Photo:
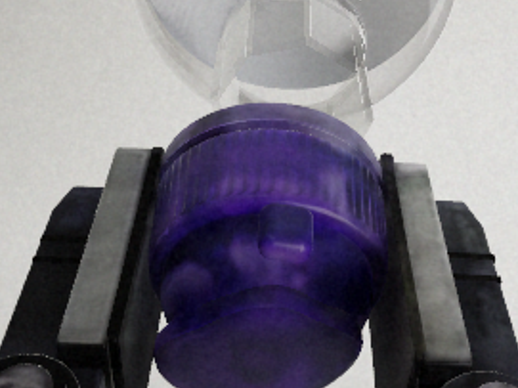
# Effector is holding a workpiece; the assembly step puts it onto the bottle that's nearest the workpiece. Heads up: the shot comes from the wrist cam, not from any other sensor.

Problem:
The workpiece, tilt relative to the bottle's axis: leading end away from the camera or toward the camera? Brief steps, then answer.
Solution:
Leading end at (270, 187)
20 mm back along its center line: (265, 304)
If it were straight, that would be at (266, 289)
The difference has a component of 16.3 px away from the camera
At about 5.72 px/mm, that's 16.3 / 5.72 = 2.8 mm
Its tail end leans asin(2.8 / 20) = 8° that way, so its leading end points toward the camera
=> toward
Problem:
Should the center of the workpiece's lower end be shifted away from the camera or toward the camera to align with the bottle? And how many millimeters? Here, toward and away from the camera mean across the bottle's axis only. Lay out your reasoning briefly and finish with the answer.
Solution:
Leading end at (270, 187), bottle at (292, 110)
Gap along the axis ≈ 19.5 mm
Pushed straight on, it lands at (273, 111)
Its miss has a component of 1.4 px away from the camera
Scale that way ≈ 5.2 px/mm
Offset = 1.4 / 5.2 = 0.3 mm
=> toward, 0.3 mm
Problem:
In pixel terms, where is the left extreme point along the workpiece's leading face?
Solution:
(156, 184)
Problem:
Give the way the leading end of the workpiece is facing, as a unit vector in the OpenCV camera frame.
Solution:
[0.03, -0.70, 0.72]
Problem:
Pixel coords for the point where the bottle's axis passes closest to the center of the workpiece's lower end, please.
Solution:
(292, 186)
